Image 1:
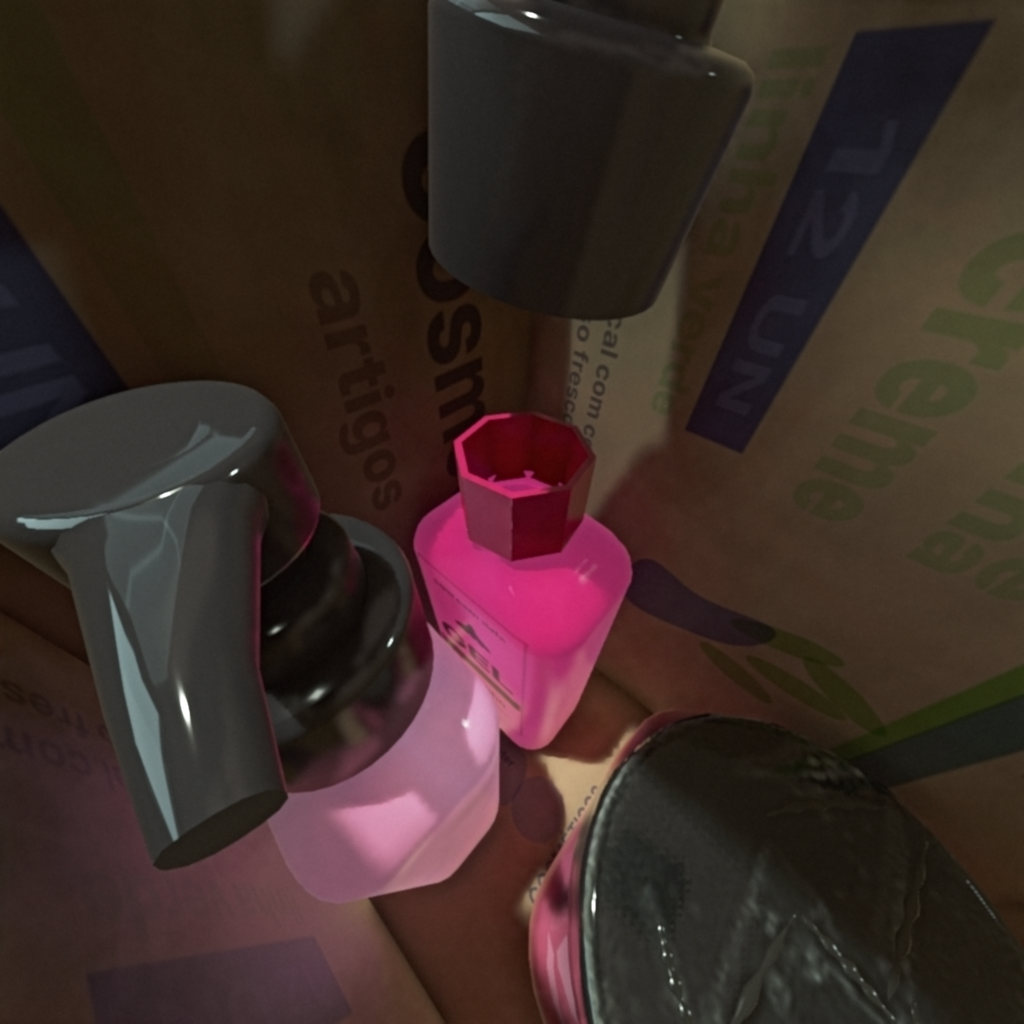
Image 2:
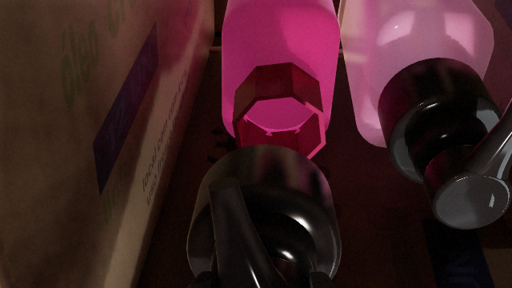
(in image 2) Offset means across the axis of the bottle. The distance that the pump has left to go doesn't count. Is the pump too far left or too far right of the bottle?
left
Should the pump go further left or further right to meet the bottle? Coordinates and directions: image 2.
right
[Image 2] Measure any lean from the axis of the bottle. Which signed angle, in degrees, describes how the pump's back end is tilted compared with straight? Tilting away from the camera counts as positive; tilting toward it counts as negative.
-12°
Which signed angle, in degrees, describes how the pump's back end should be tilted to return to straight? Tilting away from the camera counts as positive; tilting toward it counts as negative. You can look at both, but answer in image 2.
+12°
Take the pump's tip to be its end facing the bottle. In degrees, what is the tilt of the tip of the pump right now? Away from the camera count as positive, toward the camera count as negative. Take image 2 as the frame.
+12°
